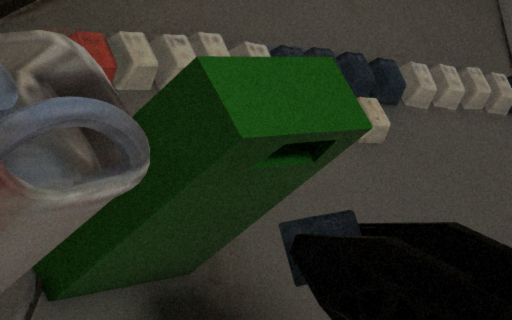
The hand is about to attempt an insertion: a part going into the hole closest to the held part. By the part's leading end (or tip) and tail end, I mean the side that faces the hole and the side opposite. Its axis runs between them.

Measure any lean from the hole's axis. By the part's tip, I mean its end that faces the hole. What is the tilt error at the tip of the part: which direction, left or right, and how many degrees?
Right, 15°
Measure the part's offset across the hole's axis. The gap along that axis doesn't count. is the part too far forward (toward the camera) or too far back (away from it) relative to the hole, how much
too far back, 12 mm
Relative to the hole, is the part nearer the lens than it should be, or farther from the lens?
Farther
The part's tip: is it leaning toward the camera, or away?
toward
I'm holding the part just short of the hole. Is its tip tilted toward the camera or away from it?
Toward the camera.
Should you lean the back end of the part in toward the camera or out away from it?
toward
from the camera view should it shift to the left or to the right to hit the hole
to the right
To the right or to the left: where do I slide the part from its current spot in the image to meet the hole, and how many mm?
To the right, 3 mm
